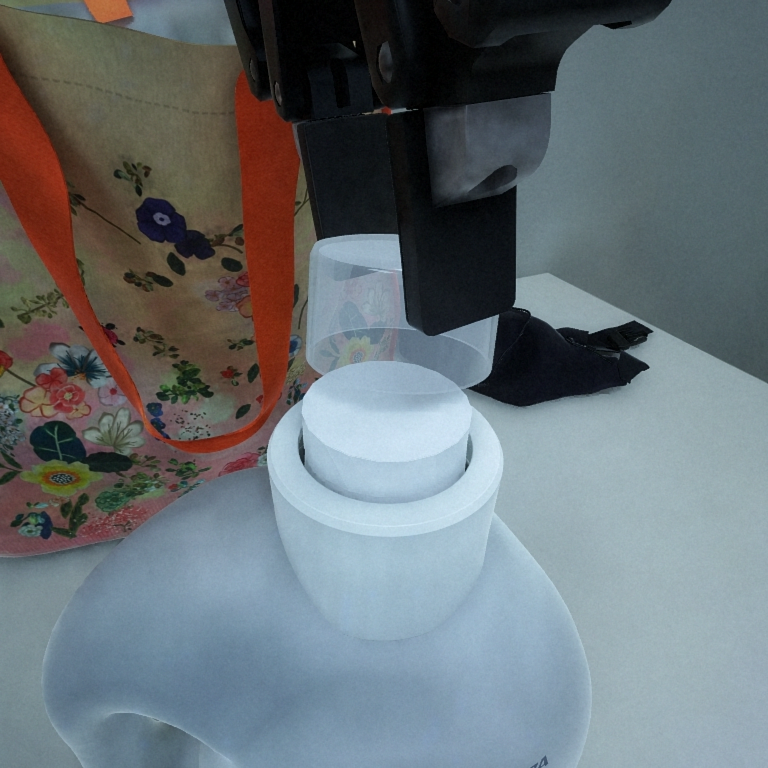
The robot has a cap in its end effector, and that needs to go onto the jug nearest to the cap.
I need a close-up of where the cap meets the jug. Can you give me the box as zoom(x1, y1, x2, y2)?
zoom(240, 210, 570, 540)
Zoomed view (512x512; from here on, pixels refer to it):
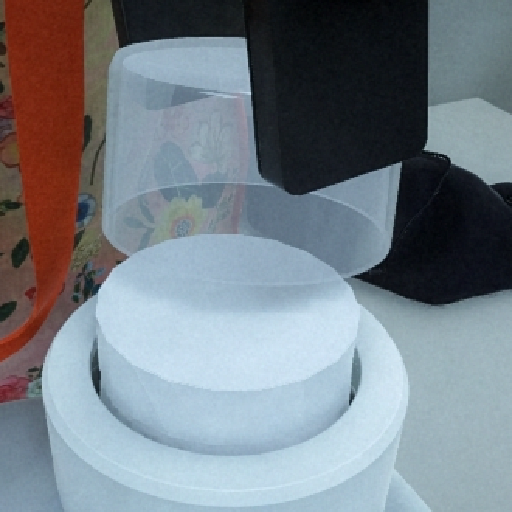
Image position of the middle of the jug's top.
(228,300)
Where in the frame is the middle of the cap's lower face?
(246,227)
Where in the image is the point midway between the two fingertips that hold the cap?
(257,135)
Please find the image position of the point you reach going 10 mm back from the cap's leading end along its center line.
(251,167)
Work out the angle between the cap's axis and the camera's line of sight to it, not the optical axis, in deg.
70
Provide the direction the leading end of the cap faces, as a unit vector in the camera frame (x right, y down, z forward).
[-0.06, 0.91, 0.40]
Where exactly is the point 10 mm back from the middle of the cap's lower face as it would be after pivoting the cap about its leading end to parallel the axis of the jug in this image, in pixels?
(249,171)
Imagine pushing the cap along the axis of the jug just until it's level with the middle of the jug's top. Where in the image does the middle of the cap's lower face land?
(244,257)
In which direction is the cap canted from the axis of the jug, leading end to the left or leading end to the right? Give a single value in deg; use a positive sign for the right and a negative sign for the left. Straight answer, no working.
-1
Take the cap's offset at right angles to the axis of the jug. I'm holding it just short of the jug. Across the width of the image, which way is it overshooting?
To the right.
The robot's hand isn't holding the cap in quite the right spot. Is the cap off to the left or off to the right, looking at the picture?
It's off to the right.
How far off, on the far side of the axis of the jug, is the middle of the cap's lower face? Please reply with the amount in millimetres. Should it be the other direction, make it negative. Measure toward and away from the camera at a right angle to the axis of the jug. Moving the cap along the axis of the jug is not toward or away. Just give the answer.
12.1
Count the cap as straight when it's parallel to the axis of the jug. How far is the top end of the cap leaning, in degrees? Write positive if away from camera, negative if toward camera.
+11°
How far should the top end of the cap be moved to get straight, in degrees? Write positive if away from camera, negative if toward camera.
-11°
